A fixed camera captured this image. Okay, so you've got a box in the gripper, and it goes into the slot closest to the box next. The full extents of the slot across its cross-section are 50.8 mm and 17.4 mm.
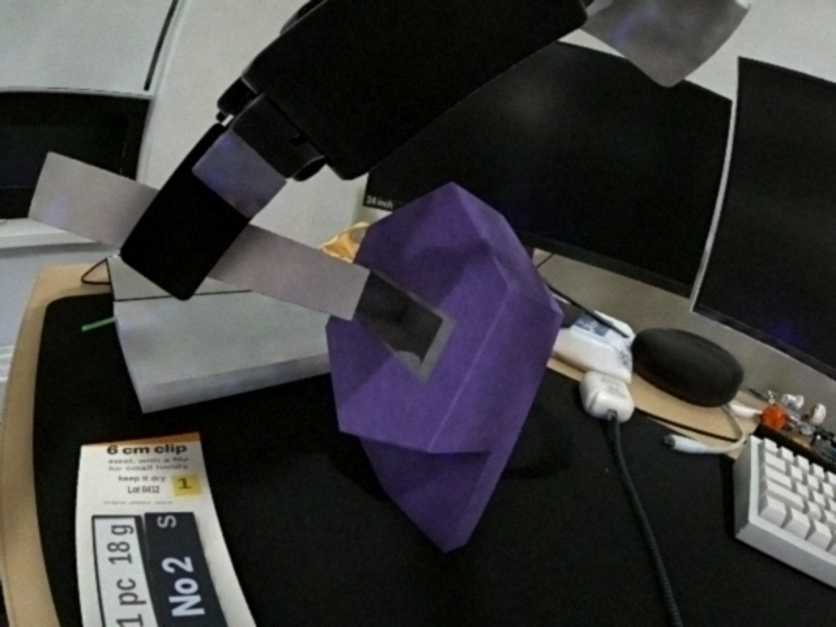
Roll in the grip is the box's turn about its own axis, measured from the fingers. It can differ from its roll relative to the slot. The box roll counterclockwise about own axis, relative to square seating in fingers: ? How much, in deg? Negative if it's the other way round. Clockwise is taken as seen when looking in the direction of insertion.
13.0

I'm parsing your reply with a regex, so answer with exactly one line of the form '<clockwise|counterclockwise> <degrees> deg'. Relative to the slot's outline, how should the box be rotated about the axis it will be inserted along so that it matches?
clockwise 7.8 deg

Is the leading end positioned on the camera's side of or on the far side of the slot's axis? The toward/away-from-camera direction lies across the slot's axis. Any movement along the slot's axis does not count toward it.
far side

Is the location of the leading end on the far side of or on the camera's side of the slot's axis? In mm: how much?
far side, 13 mm

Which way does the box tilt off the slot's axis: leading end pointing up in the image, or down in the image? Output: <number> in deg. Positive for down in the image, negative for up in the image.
1.0

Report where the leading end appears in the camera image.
(329, 281)

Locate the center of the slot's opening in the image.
(390, 313)

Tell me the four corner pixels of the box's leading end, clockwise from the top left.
(314, 252), (371, 270), (352, 321), (300, 289)

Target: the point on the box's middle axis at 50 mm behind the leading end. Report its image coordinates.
(190, 232)

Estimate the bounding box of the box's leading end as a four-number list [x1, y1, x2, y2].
[300, 252, 371, 321]

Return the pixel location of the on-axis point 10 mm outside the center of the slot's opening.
(365, 306)

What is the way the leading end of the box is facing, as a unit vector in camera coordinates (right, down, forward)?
[0.74, 0.25, 0.63]

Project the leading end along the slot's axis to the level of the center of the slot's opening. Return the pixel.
(374, 296)

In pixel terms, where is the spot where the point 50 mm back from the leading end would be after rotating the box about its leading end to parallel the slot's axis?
(189, 235)
